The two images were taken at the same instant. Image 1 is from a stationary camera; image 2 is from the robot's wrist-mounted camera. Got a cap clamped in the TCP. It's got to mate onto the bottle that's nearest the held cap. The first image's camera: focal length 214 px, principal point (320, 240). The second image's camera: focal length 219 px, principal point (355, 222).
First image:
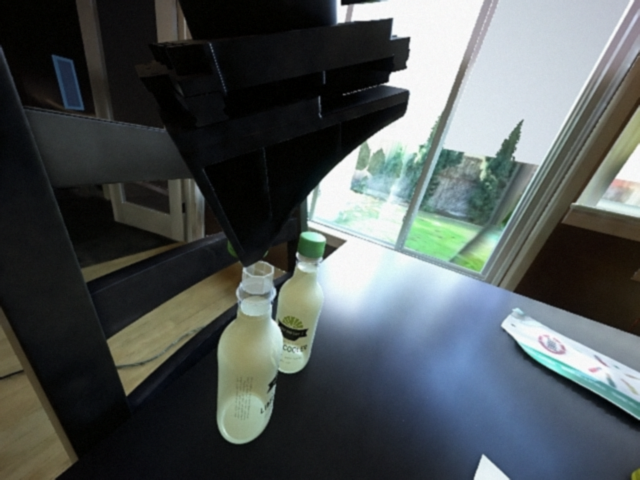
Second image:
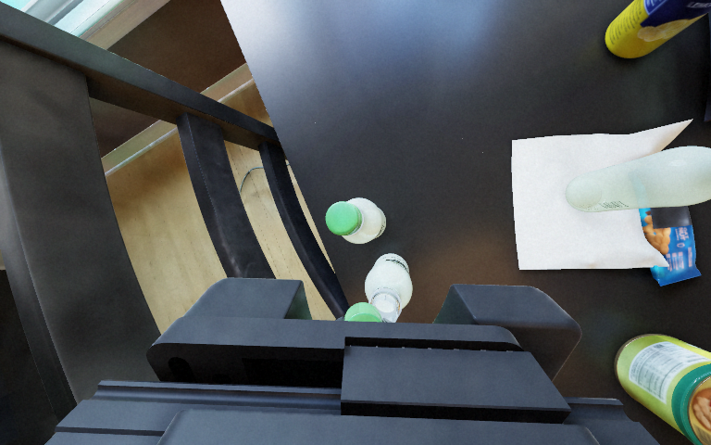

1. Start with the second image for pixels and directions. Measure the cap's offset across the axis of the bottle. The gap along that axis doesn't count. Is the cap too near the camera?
No
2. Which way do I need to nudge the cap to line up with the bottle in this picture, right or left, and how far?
Right, 12.1 mm
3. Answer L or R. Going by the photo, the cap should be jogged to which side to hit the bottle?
R
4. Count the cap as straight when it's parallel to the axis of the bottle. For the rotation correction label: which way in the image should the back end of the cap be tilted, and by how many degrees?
Left, 10.1°
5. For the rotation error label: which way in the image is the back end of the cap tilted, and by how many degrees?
Right, 10.1°
